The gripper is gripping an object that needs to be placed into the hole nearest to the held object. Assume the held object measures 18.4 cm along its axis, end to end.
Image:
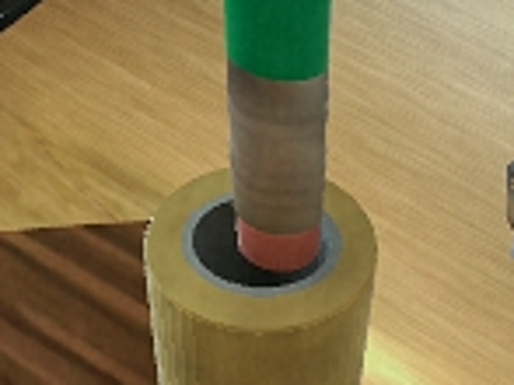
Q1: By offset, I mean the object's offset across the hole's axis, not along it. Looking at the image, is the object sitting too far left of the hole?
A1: No
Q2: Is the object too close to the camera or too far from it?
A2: Too close
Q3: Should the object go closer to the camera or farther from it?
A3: Farther
